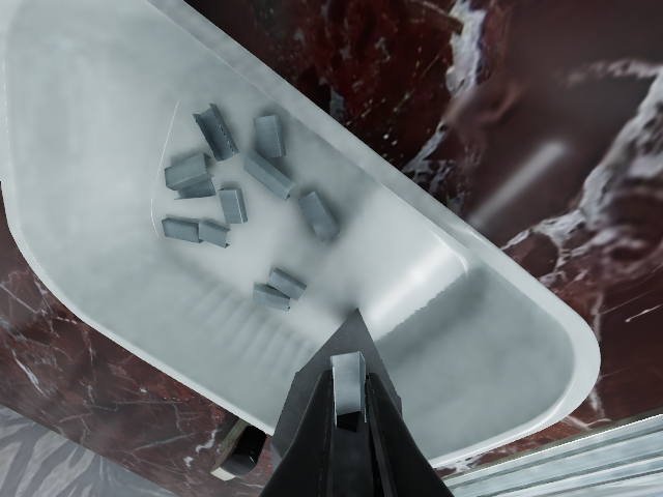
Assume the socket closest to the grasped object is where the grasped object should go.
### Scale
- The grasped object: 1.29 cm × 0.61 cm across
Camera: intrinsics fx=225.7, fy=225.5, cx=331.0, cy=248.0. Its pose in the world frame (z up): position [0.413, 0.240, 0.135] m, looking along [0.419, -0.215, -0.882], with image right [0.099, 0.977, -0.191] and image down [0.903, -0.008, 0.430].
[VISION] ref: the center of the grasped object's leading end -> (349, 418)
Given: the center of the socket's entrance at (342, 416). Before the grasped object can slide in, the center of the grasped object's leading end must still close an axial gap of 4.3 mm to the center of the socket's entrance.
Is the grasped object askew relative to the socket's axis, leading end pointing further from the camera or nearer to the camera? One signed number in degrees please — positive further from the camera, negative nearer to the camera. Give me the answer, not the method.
-13

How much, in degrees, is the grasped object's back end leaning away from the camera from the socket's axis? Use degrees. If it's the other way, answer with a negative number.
13

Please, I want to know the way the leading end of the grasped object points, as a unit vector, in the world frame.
[0.97, -0.01, 0.22]

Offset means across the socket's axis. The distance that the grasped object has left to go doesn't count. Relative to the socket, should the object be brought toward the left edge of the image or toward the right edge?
It should be brought toward the left edge.

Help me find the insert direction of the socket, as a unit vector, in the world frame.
[0.98, -0.18, 0.00]

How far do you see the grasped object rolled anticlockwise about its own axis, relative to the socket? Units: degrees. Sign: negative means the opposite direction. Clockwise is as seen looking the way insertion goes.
22

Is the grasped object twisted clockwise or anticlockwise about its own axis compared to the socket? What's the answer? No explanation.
Anticlockwise

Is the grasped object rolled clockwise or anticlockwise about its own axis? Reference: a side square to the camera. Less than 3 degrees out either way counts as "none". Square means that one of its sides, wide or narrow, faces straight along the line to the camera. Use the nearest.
Anticlockwise

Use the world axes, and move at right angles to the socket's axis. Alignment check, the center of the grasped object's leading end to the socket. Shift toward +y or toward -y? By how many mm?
-y, 3 mm

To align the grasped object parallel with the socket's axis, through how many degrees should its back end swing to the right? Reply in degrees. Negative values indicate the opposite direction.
10

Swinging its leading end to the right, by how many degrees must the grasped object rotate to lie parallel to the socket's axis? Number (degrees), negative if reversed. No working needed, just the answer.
-10

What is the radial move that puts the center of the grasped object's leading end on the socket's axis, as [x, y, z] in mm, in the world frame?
[-0.5, -2.9, -2.3]

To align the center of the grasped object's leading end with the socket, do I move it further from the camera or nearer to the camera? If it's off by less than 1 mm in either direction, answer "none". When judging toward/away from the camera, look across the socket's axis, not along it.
Further
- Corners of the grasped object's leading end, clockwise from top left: (332, 415), (361, 409), (366, 422), (335, 429)
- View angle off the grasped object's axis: 41 degrees
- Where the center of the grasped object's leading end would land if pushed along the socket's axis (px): (348, 424)
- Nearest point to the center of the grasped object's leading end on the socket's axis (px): (343, 411)
